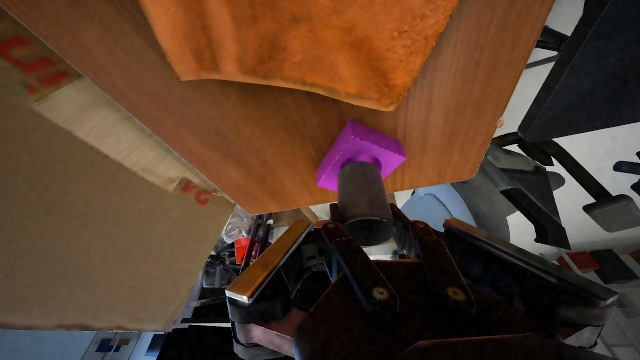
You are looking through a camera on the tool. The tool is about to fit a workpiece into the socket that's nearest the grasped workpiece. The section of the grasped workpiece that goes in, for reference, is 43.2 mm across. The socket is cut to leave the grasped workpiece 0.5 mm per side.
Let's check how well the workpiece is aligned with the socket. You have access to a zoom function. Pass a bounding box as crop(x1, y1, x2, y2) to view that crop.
crop(270, 90, 430, 250)
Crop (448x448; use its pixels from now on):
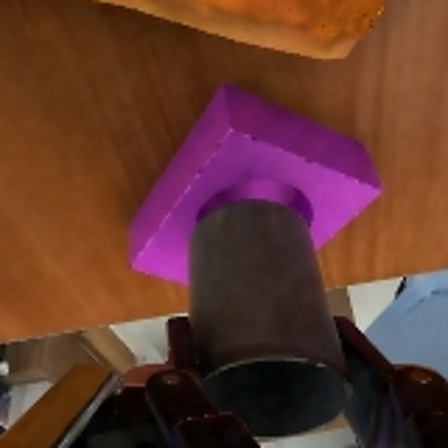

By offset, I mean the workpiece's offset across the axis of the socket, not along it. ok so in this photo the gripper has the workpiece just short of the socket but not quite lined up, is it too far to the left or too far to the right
too far to the left

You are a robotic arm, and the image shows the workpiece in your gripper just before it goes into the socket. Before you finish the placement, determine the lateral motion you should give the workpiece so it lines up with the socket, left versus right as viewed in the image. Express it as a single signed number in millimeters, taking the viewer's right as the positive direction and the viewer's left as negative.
+2.9 mm
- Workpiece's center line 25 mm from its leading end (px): x=255, y=299
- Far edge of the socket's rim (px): x=258, y=259

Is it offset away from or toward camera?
Toward

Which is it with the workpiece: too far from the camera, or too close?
Too close to the camera, 5.1 mm.
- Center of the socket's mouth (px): x=252, y=223

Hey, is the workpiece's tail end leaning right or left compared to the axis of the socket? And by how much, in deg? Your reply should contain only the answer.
Left, 0.9 degrees
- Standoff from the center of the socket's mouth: 14.3 mm
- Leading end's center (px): x=248, y=245
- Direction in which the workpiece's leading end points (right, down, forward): [0.05, -0.71, 0.70]
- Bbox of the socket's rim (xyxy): [194, 180, 313, 260]
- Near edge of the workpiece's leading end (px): x=240, y=199

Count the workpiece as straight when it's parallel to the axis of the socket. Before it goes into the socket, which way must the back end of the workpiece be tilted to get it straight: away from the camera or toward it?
The back end must be tilted 5.3° away from the camera.

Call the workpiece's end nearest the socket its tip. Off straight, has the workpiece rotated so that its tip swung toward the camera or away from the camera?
Away from the camera
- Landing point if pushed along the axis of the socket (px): x=243, y=215
